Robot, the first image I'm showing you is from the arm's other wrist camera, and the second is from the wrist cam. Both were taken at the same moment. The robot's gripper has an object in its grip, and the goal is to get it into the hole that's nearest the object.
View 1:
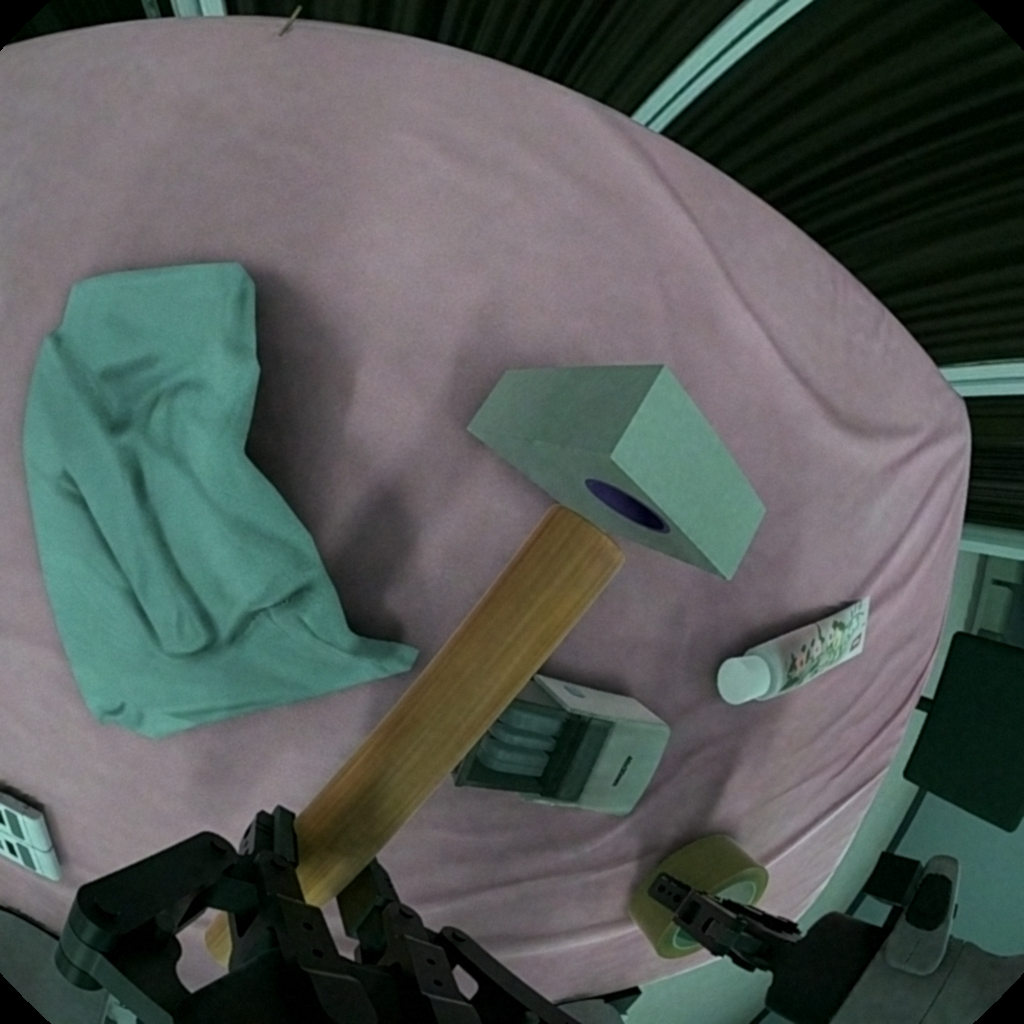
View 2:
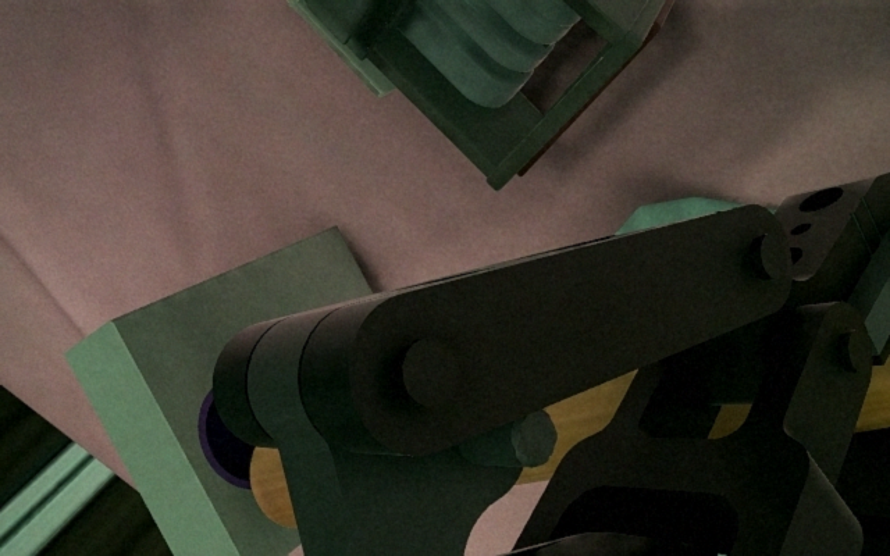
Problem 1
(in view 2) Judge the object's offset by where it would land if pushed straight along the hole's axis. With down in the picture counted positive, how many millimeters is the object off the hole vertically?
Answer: 15 mm

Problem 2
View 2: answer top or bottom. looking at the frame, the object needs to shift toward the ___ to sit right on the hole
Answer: top

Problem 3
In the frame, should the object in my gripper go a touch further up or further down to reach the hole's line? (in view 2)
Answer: up

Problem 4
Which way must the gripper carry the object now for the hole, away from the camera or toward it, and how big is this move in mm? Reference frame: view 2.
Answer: Away from the camera, 4 mm.

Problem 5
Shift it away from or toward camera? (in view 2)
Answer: Away

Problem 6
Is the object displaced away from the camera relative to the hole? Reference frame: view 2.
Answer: No

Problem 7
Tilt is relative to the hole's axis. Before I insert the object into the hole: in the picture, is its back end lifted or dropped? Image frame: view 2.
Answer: Dropped

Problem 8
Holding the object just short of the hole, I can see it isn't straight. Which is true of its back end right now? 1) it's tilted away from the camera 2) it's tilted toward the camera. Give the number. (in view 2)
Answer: 1

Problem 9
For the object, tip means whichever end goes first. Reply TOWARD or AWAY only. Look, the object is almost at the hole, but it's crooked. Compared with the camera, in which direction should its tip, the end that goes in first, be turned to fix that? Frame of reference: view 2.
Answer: AWAY
